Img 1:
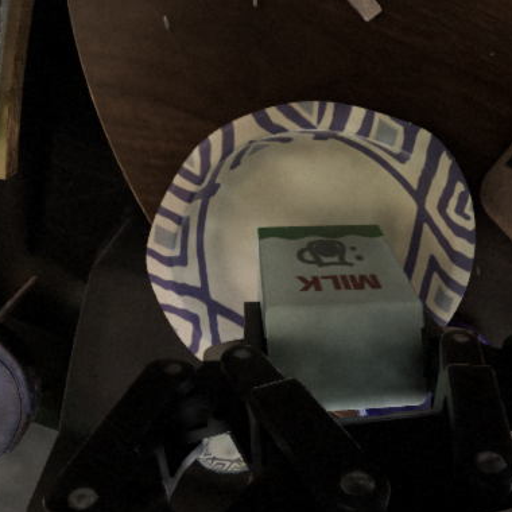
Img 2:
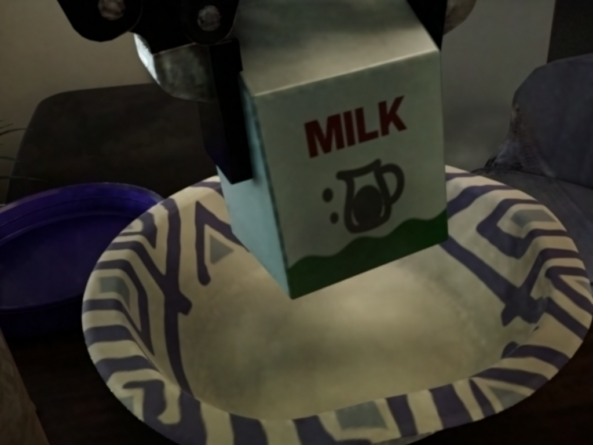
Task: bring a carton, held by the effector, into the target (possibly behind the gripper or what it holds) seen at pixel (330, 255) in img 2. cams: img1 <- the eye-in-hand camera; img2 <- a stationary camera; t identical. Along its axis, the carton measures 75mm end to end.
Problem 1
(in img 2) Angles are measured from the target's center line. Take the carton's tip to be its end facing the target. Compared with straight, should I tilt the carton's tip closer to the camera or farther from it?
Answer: Farther from the camera.
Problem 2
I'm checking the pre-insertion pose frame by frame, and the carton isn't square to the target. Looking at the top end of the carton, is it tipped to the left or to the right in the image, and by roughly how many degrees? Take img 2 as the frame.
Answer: To the left, about 5°
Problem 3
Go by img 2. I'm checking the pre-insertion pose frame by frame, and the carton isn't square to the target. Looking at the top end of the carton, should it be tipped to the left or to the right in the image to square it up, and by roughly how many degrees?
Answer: To the right, about 5°
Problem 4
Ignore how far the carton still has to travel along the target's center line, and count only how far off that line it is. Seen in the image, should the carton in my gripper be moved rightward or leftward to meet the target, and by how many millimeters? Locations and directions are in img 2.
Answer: Leftward, 1.4 mm
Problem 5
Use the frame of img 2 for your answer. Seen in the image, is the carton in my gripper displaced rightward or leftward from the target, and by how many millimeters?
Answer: Rightward, 1.4 mm
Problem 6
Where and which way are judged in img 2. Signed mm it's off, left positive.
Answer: -1.4 mm
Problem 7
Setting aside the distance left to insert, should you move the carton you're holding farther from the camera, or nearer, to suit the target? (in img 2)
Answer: Nearer
